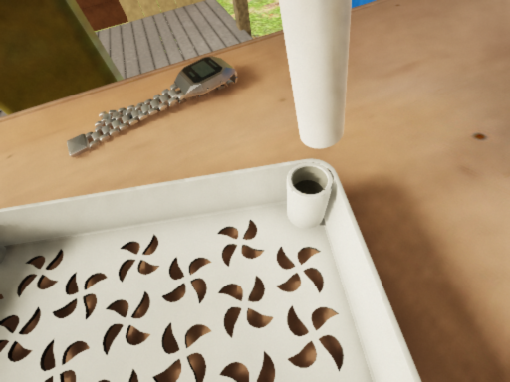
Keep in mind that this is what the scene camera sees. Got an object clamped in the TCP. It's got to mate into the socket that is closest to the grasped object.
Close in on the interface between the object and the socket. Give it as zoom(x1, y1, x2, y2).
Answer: zoom(150, 0, 440, 290)
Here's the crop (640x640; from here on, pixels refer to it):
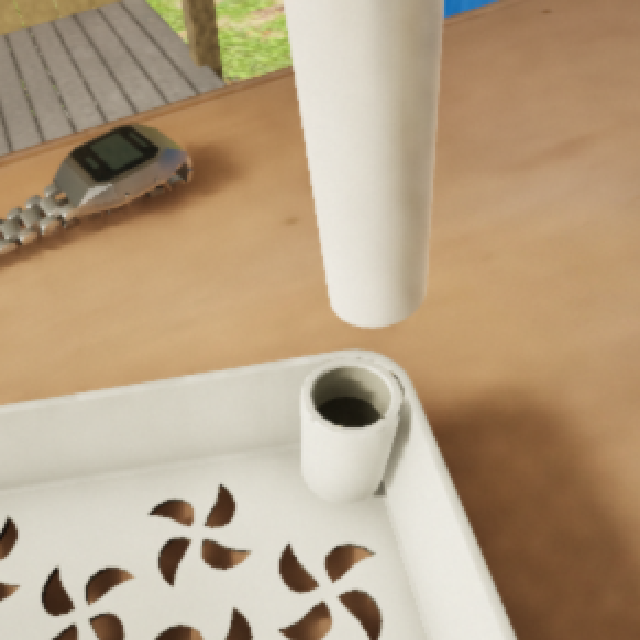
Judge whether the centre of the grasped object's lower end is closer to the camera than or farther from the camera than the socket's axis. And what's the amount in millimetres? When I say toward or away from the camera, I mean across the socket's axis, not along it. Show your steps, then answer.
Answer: Leading end at (376, 294), socket at (351, 394)
Gap along the axis ≈ 18.9 mm
Pushed straight in, it lands at (362, 382)
Its miss has a component of 13.3 px farther from the camera
Scale that way ≈ 4.9 px/mm
Offset = 13.3 / 4.9 = 2.7 mm
Answer: farther, 2.7 mm
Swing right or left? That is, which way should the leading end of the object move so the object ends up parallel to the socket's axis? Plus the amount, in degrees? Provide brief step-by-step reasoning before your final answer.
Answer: Leading end at (376, 294)
20 mm back along its center line: (369, 148)
If it were straight, that would be at (401, 139)
The difference has a component of 30.5 px left
At about 10.43 px/mm, that's 30.5 / 10.43 = 2.9 mm
Its top leans asin(2.9 / 20) = 8° that way, so its leading end points right
Answer: left, 8 degrees
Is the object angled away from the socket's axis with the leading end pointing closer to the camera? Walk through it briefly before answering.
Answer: If it were straight, the object would be seen about 48° from end-on
It's seen about 45° from end-on
Its top leans 48 - 45 = 3° closer to the camera, so its leading end points farther from the camera
Answer: no
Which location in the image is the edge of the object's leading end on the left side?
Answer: (330, 295)
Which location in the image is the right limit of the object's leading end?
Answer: (426, 292)
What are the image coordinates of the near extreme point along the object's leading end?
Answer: (372, 329)
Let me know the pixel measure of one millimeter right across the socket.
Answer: 6.4
